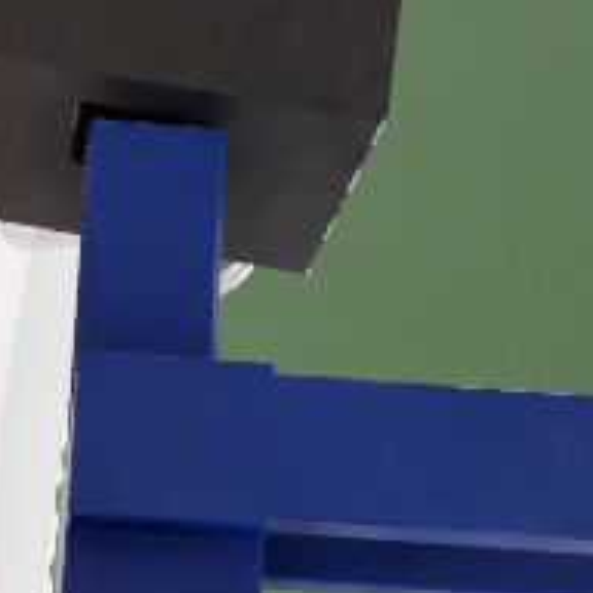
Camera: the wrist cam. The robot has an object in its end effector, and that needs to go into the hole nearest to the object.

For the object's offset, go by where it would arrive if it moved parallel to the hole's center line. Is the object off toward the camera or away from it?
toward

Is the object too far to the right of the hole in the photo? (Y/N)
Y

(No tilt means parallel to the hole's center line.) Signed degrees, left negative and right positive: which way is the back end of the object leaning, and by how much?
+6°

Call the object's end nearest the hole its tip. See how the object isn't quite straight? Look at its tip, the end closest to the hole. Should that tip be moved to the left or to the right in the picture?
Right
